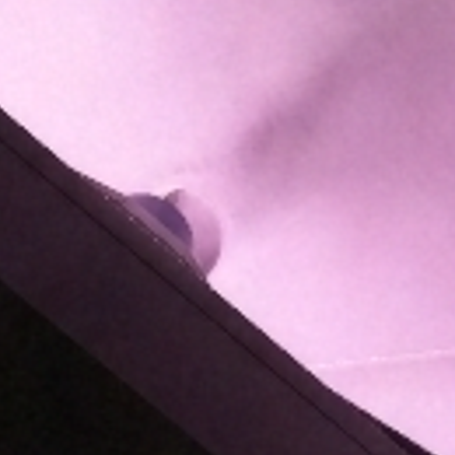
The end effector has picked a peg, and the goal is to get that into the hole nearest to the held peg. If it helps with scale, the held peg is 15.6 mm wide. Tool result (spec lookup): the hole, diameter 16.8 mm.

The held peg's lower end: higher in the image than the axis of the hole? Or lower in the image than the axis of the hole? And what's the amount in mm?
0.3 mm higher
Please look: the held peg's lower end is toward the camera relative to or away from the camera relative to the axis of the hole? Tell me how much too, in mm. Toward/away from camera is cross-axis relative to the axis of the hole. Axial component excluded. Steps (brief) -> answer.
Leading end at (143, 243), hole at (174, 236)
Gap along the axis ≈ 27.4 mm
Pushed straight in, it lands at (191, 230)
Its miss has a component of 17.8 px toward the camera
Scale that way ≈ 5.48 px/mm
Offset = 17.8 / 5.48 = 3.2 mm
So: 3.2 mm toward
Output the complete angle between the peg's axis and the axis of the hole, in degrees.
13
